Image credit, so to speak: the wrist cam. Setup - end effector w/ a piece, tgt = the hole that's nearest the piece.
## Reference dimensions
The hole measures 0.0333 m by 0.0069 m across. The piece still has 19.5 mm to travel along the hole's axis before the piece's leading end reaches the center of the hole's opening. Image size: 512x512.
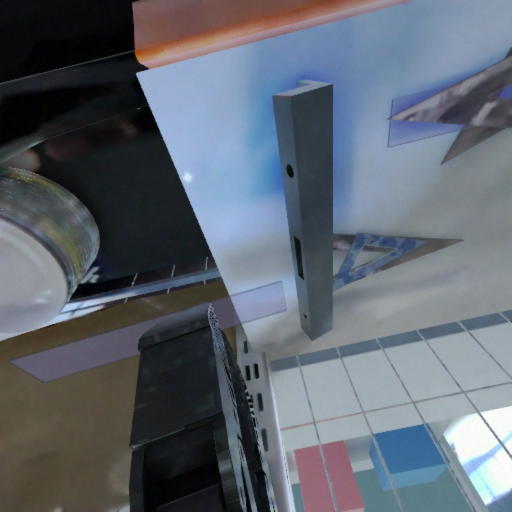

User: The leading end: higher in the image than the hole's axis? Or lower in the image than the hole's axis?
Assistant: Lower
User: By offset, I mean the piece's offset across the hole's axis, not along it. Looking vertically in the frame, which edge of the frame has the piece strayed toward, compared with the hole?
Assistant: The bottom edge
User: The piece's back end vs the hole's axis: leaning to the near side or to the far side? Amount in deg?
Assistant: 10 deg to the far side
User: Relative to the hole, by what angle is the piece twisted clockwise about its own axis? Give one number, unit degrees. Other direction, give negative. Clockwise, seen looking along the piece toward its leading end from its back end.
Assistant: 2
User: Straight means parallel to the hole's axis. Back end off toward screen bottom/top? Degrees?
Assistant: Toward screen top, 10°
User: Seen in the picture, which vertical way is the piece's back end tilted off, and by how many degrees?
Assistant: Up, 10°
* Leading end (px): [284, 296]
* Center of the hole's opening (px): [299, 259]
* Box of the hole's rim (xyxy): [293, 235, 304, 280]
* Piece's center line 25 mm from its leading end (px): [245, 307]
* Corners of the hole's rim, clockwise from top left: [293, 235], [300, 240], [304, 280], [298, 274]
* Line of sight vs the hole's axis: 67 deg
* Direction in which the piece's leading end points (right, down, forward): [0.96, -0.27, 0.05]
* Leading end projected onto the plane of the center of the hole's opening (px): [310, 283]
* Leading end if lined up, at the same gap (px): [272, 271]
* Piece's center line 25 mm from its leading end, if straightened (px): [248, 314]
